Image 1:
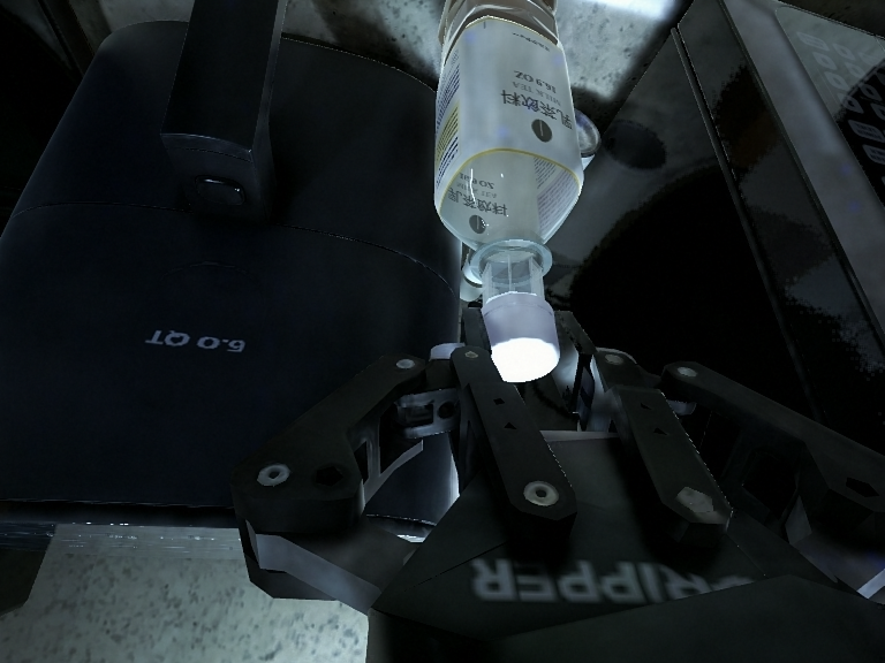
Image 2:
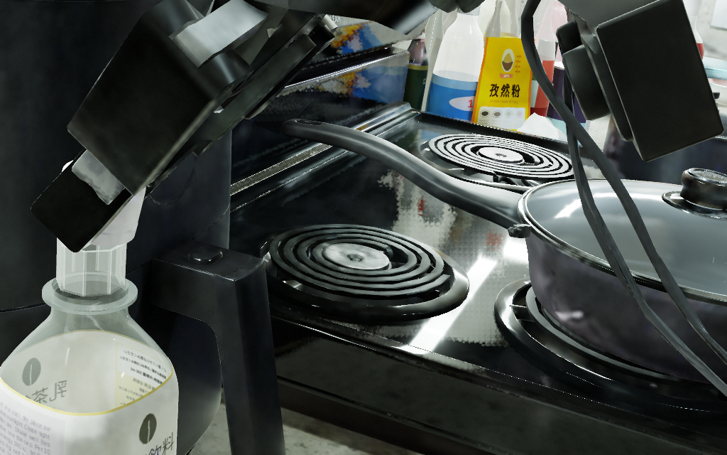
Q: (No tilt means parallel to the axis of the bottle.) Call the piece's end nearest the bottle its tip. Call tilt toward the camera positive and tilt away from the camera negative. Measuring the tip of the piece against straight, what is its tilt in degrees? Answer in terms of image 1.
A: -12°
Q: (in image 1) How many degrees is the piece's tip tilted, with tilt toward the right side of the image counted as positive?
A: -3°
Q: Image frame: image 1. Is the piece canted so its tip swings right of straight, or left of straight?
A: Left
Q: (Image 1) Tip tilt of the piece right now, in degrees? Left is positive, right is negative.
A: +3°
